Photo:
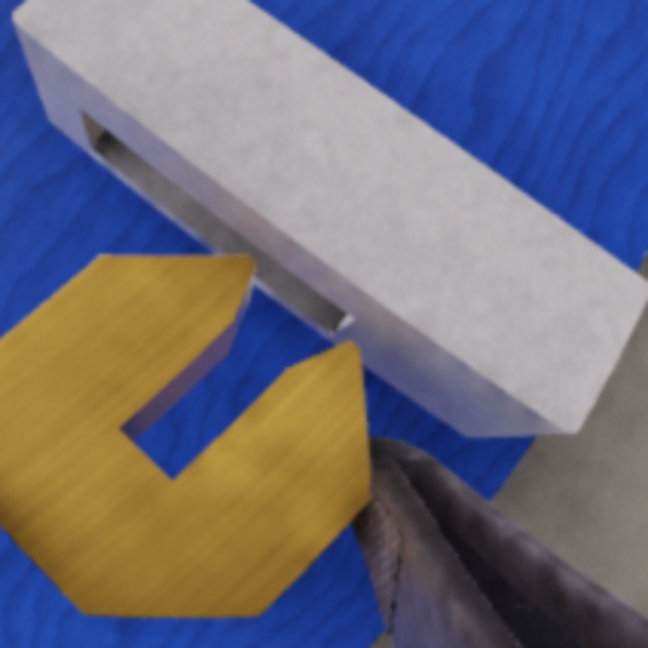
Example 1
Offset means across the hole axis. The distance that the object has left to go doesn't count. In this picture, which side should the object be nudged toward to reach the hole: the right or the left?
It should be nudged toward the left.

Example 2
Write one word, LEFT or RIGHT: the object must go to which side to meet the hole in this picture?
LEFT

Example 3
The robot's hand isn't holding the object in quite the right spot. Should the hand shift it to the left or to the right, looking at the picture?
It should shift it to the left.

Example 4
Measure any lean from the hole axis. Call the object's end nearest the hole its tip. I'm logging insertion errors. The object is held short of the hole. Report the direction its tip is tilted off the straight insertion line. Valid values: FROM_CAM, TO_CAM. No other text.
FROM_CAM

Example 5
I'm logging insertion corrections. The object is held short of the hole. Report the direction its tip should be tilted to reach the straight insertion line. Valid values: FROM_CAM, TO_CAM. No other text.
TO_CAM

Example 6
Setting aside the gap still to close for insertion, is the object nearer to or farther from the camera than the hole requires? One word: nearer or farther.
nearer

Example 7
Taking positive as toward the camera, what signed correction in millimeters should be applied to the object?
-4 mm

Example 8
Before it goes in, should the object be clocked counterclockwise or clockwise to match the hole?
clockwise

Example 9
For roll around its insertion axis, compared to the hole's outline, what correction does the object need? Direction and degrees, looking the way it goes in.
Clockwise 8°

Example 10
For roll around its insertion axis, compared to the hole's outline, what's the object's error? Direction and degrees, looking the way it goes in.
Counterclockwise 8°

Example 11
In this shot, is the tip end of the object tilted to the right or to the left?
It's tilted to the right.
